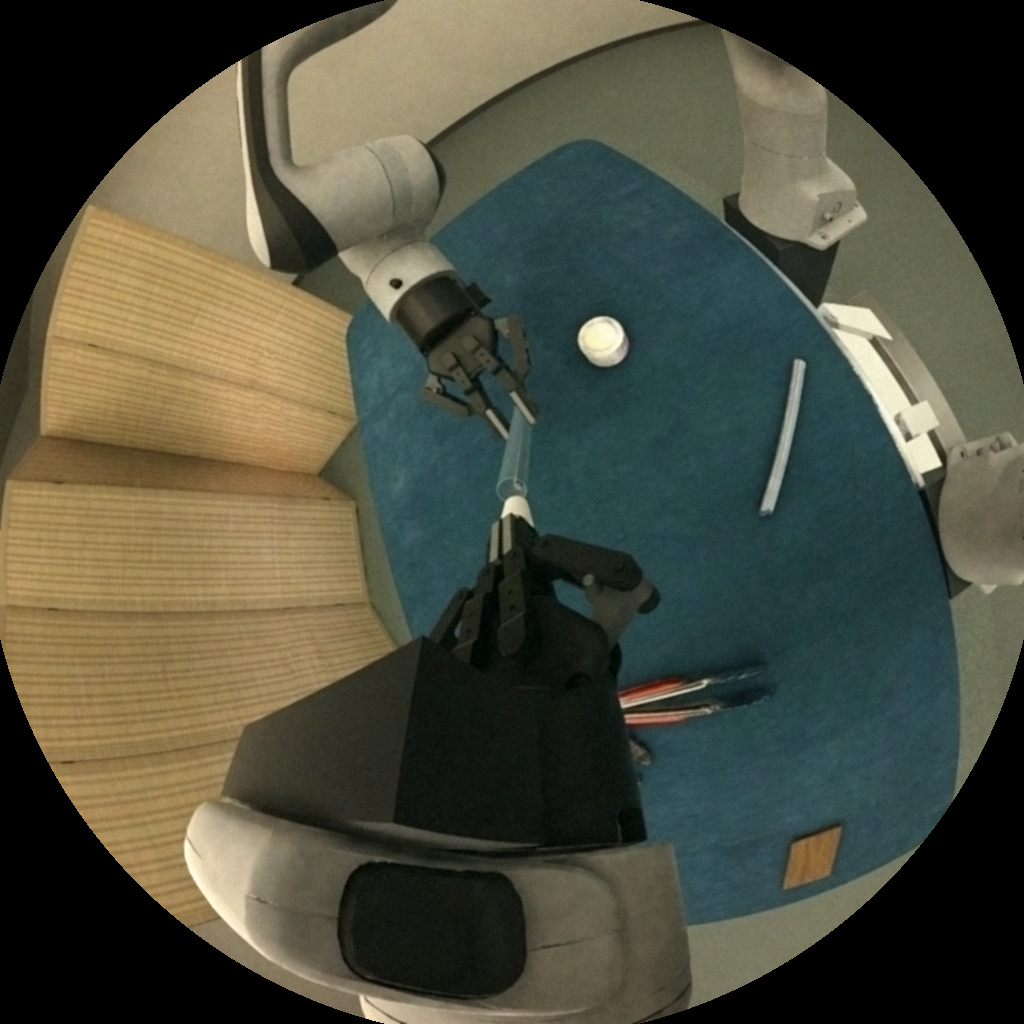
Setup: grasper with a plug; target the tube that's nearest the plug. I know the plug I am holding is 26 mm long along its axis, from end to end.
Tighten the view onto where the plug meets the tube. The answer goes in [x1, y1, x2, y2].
[470, 460, 570, 560]
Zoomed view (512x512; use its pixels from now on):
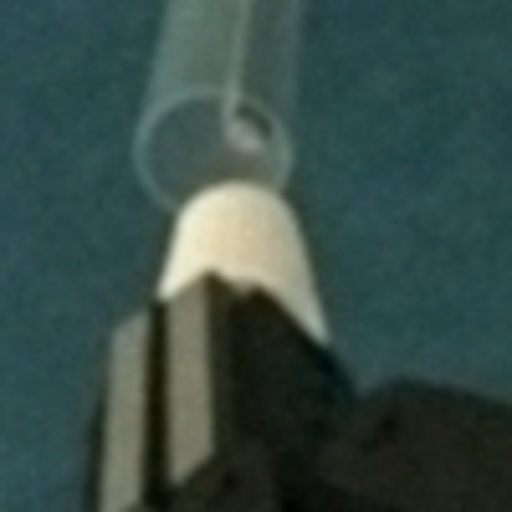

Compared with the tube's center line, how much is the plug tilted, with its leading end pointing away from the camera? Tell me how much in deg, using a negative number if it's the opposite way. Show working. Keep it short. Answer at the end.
If it were straight, the plug would be seen about 32° from end-on
It's seen about 32° from end-on
Its tail end leans 32 - 32 = 0°
Answer: 0

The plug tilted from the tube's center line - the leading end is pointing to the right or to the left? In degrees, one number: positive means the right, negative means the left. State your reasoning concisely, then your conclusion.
Leading end at (238, 232)
10 mm back along its center line: (238, 275)
If it were straight, that would be at (232, 275)
The difference has a component of 5.0 px to the right
At about 7.95 px/mm, that's 5.0 / 7.95 = 0.6 mm
Its tail end leans asin(0.6 / 10) = 3° that way, so its leading end points to the left
Answer: -3

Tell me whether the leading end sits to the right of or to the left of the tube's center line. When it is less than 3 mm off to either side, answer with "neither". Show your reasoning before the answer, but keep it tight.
Leading end at (238, 232), tube at (213, 157)
Gap along the axis ≈ 12.6 mm
Pushed straight in, it lands at (244, 183)
Its miss has a component of 34.2 px to the right
Scale that way ≈ 7.38 px/mm
Offset = 34.2 / 7.38 = 4.6 mm
Answer: Right

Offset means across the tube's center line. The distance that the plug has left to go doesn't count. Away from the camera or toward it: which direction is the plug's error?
Away from the camera.
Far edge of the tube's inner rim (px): (205, 216)
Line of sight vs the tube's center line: 30°
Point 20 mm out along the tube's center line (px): (201, 237)
